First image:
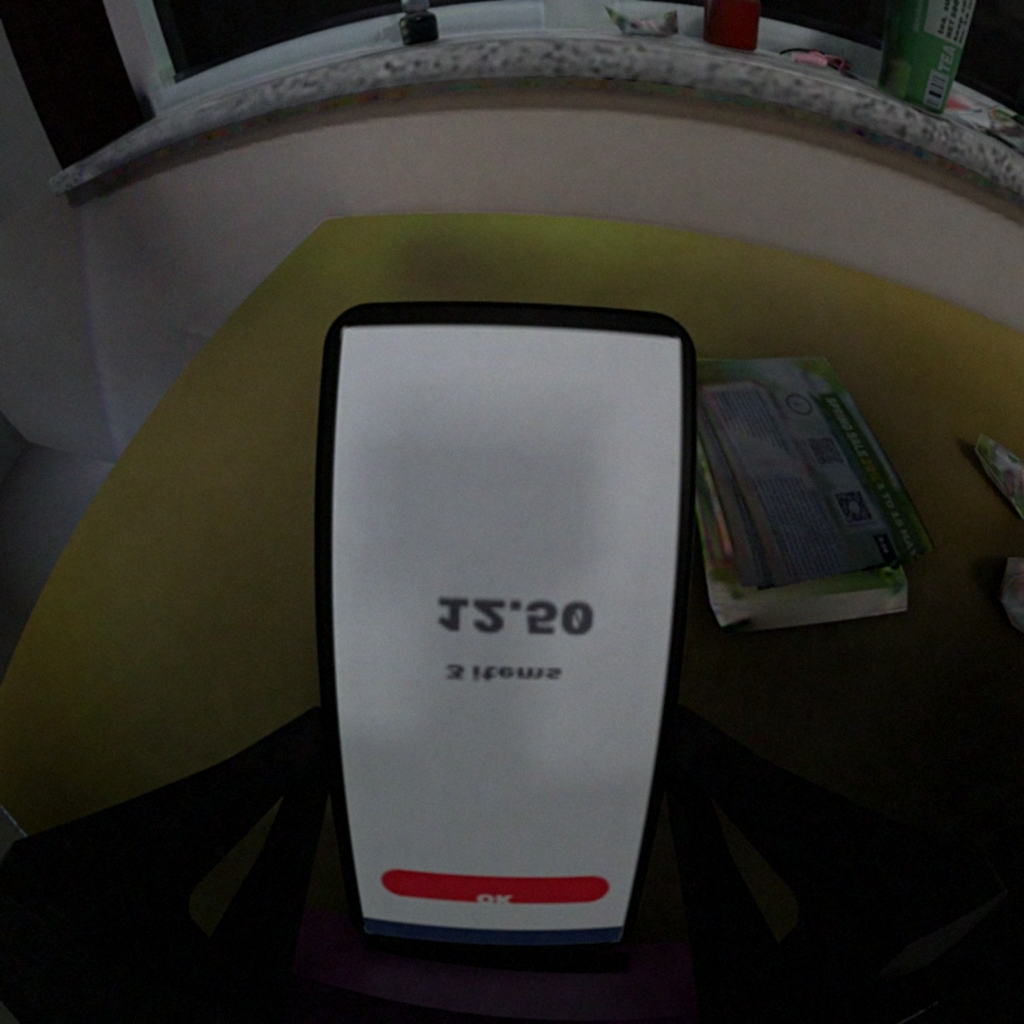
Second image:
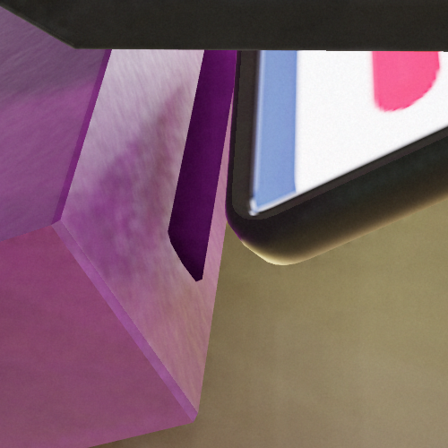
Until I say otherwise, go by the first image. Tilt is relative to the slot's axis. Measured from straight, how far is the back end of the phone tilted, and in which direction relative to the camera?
10°, toward the camera
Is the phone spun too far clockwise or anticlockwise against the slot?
anticlockwise
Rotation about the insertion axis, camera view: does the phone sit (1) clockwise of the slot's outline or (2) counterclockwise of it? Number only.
2
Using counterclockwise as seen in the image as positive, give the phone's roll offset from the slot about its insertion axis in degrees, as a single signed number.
6
